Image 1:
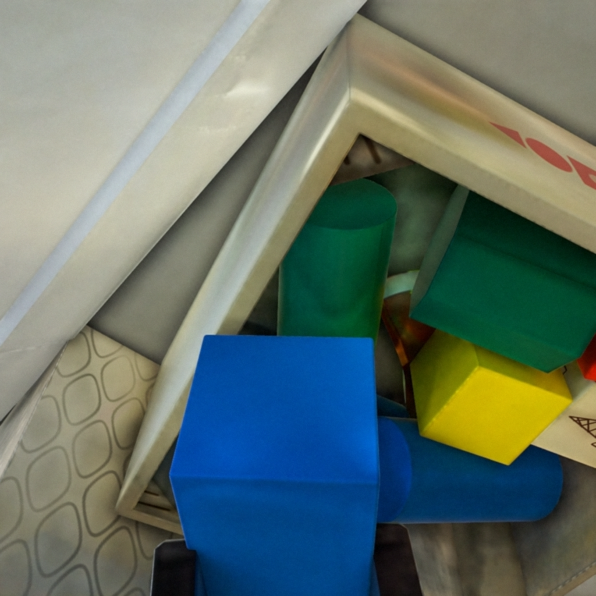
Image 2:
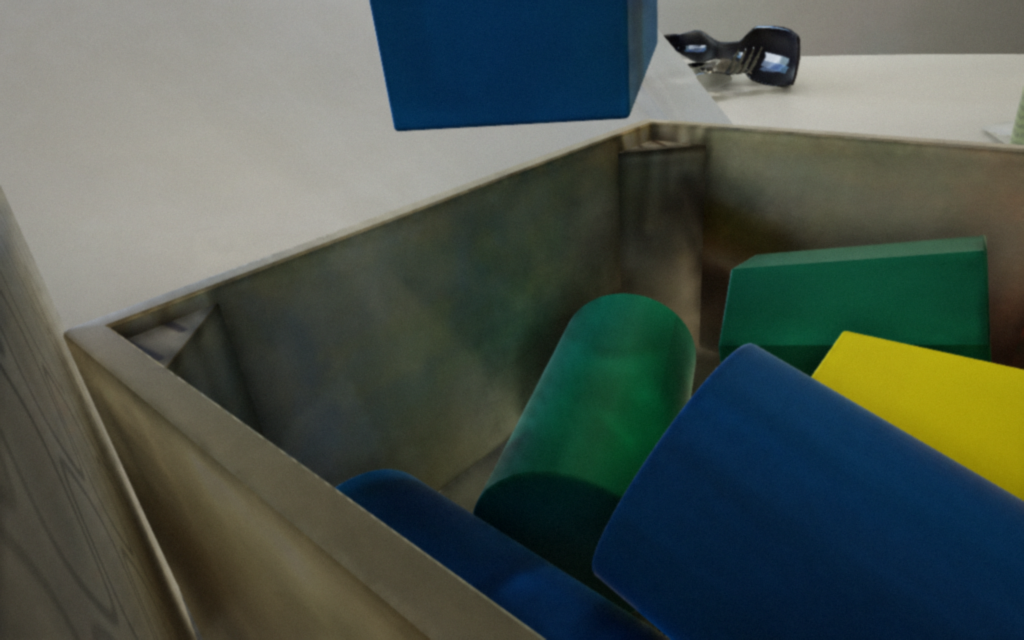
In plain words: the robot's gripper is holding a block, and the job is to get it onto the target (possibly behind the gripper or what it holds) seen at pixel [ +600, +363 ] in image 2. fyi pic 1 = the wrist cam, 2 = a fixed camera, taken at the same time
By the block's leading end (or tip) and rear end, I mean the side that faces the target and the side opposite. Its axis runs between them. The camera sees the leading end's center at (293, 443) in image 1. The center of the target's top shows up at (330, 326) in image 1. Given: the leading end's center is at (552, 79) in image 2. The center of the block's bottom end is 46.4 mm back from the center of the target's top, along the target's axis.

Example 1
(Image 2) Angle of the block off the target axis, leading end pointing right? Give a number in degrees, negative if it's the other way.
1
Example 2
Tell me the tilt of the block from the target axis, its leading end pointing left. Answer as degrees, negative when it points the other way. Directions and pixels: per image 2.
-1
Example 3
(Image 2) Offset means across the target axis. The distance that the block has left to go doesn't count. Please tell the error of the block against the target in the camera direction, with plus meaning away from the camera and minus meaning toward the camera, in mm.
+9.2 mm
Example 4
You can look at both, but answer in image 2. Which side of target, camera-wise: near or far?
Far.
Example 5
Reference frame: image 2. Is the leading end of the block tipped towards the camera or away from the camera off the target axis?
Away
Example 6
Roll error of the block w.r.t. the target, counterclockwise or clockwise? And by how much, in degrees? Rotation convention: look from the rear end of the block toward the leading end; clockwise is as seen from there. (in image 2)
4 degrees counterclockwise
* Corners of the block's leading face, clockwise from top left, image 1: (203, 333), (373, 336), (361, 527), (233, 523)
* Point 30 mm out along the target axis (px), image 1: (330, 411)
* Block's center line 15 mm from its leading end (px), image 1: (287, 510)
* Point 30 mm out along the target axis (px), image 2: (595, 197)
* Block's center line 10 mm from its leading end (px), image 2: (546, 9)
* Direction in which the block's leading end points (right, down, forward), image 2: [0.11, 0.87, 0.48]
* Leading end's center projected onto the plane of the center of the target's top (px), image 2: (566, 339)
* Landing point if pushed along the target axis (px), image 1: (302, 301)
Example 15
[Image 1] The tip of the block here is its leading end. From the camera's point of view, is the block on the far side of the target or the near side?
The near side
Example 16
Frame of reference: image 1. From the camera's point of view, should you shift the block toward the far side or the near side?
The far side
